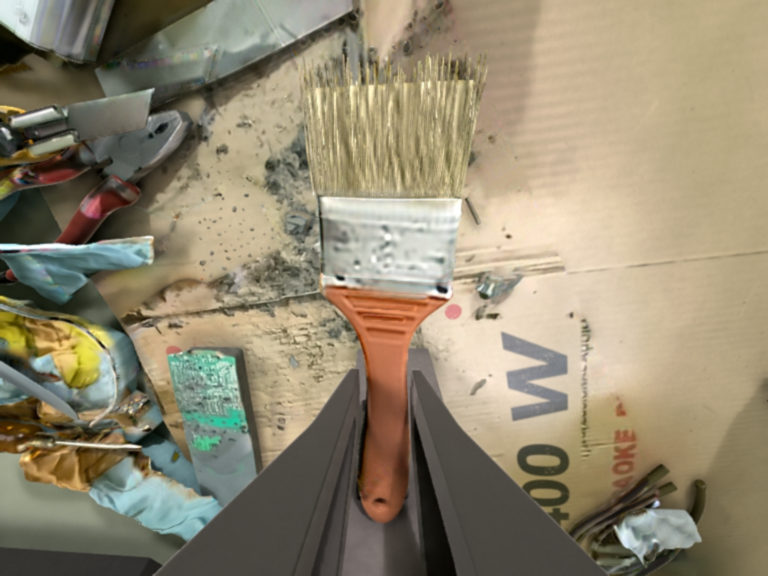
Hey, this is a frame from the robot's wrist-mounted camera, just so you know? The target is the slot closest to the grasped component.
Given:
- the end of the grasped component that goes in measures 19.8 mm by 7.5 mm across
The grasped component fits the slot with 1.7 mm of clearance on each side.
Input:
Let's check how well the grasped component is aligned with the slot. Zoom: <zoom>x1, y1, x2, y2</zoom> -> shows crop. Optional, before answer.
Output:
<zoom>260, 306, 530, 576</zoom>
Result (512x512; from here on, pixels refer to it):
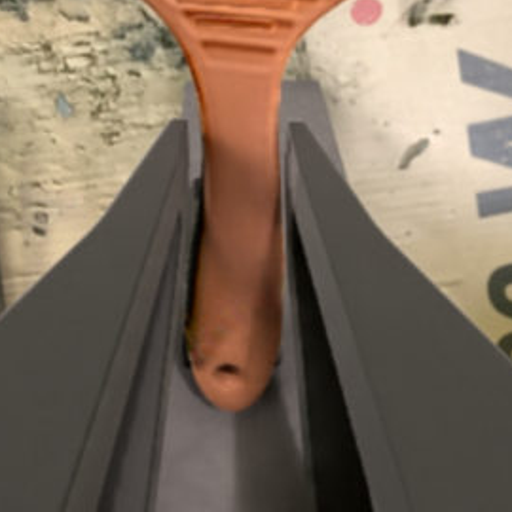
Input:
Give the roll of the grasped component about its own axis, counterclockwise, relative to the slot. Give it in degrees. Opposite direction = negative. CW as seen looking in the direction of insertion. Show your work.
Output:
Across its leading end, its midline runs from (215, 395) to (248, 399)
Matched to the slot, that would run from (215, 397) to (248, 397)
So it's rolled about 8° clockwise
=> -8
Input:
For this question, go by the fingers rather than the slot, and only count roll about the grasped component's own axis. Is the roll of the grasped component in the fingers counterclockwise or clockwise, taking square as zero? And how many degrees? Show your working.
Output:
Across its leading end, its midline runs from (215, 395) to (248, 399)
Square in the fingers, that would run from (215, 397) to (248, 397)
So it's rolled about 6° clockwise
=> 6 degrees clockwise
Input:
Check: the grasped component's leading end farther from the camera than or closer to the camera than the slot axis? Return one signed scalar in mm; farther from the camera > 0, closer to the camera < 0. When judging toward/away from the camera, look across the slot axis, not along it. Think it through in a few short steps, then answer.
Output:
Leading end at (231, 397), slot at (231, 345)
Gap along the axis ≈ 0.2 mm
Pushed straight in, it lands at (231, 398)
Its miss has a component of 52.6 px closer to the camera
Scale that way ≈ 4.45 px/mm
Offset = 52.6 / 4.45 = 11.8 mm
=> -11.8
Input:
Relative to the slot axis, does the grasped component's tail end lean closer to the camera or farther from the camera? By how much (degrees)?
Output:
1 degree farther
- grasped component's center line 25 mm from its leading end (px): (233, 310)
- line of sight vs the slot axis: 37 degrees
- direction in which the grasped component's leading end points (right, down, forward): [-0.01, 0.94, 0.33]
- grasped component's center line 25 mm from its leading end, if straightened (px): (233, 312)
